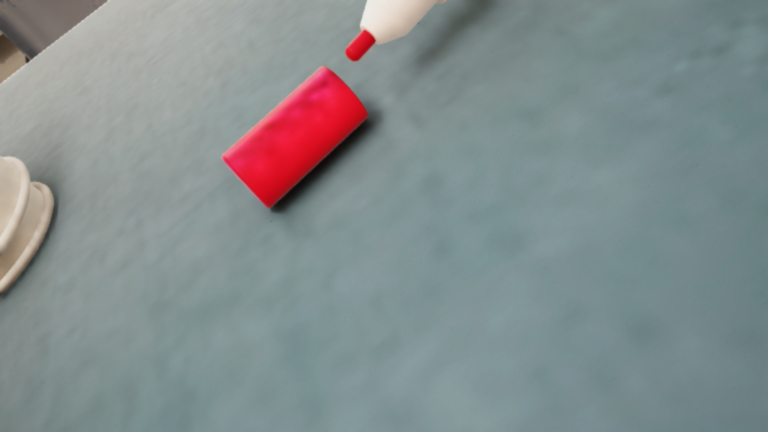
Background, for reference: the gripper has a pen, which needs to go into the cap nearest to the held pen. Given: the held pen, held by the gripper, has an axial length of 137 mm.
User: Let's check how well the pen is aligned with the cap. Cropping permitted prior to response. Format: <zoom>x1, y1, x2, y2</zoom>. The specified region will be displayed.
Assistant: <zoom>280, 0, 450, 170</zoom>
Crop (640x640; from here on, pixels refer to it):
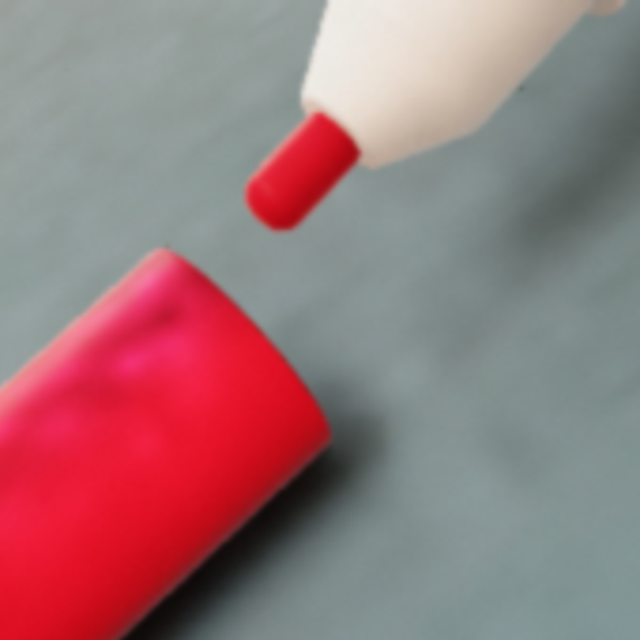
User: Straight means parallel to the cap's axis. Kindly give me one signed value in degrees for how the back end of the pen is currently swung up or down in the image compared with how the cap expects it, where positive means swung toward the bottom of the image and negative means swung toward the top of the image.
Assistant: -5°
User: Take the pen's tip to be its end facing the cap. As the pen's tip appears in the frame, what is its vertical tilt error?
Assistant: Tip tilted down
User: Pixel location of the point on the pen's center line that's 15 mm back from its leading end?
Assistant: [426, 36]
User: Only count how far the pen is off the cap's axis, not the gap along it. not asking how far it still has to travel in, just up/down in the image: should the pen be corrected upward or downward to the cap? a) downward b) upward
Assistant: a
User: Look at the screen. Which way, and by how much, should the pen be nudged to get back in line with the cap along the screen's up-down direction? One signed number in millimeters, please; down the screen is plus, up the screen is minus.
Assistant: +5.0 mm
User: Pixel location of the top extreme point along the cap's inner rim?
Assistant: [169, 259]
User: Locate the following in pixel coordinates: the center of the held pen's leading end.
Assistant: [259, 218]
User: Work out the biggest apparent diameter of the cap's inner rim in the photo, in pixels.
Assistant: 227 px
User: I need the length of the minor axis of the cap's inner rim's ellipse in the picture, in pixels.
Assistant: 36 px
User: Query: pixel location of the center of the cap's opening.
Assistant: [245, 344]
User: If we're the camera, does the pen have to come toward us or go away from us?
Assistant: away from us
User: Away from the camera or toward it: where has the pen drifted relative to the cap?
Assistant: Toward it
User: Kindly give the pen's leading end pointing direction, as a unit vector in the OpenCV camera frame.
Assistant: [-0.66, 0.74, -0.10]
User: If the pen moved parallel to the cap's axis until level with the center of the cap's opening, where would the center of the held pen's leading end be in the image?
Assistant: [197, 274]
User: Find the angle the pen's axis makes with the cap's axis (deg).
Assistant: 5°
